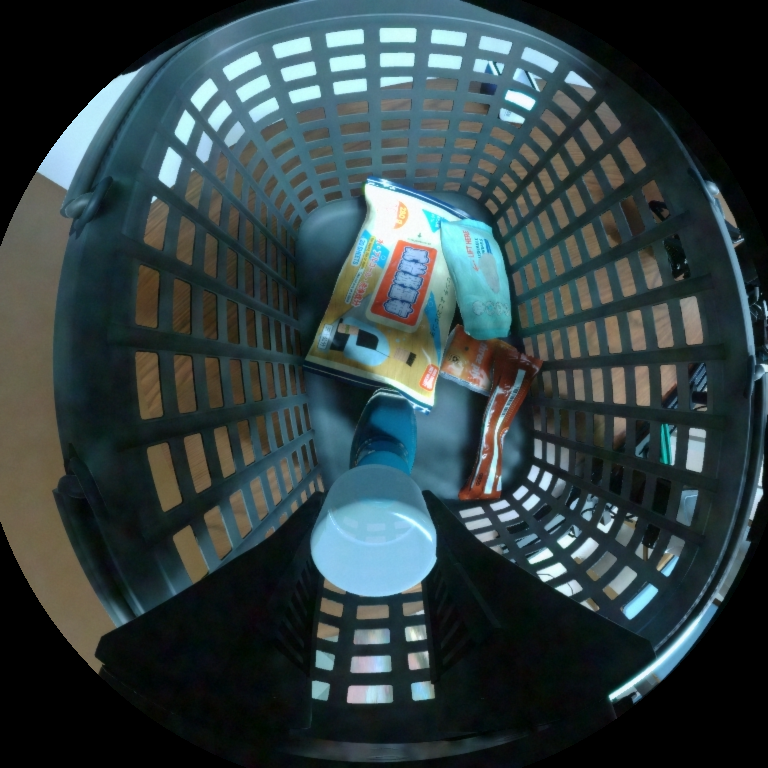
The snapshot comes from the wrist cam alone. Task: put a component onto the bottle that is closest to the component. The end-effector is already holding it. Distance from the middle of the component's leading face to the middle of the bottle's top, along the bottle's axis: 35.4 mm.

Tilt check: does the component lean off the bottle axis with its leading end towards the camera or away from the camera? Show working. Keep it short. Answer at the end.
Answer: Leading end at [375, 508]
20 mm back along its center line: [374, 541]
If it were straight, that would be at [373, 539]
The difference has a component of 1.9 px away from the camera
At about 2.93 px/mm, that's 1.9 / 2.93 = 0.6 mm
Its rear end leans asin(0.6 / 20) = 2° that way, so its leading end points towards the camera
Answer: Towards
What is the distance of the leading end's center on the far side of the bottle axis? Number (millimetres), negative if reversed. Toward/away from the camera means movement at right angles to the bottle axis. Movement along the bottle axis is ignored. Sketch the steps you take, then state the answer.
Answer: Leading end at [375, 508], bottle at [382, 478]
Gap along the axis ≈ 35.4 mm
Pushed straight on, it lands at [377, 474]
Its miss has a component of 3.7 px towards the camera
Scale that way ≈ 2.02 px/mm
Offset = 3.7 / 2.02 = 1.8 mm
Answer: -1.8
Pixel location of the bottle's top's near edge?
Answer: [383, 451]
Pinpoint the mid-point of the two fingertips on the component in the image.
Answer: [374, 511]
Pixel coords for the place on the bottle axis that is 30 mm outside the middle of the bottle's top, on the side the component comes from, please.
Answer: [382, 506]
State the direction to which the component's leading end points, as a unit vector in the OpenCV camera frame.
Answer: [-0.02, -0.05, 1.00]
